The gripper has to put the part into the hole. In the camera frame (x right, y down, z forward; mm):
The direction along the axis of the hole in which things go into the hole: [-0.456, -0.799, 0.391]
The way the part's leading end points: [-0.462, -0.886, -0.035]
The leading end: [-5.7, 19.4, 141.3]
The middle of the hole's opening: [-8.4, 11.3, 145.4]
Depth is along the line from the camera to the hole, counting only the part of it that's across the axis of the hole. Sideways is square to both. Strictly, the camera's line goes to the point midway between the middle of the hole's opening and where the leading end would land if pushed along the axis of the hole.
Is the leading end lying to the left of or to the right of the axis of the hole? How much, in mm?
Left, 1.8 mm
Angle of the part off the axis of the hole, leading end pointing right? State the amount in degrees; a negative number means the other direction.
0
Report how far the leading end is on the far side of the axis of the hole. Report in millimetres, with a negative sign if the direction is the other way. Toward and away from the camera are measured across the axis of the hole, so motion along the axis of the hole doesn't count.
-0.3
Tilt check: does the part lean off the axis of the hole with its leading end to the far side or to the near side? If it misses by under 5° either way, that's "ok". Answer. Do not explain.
Near side
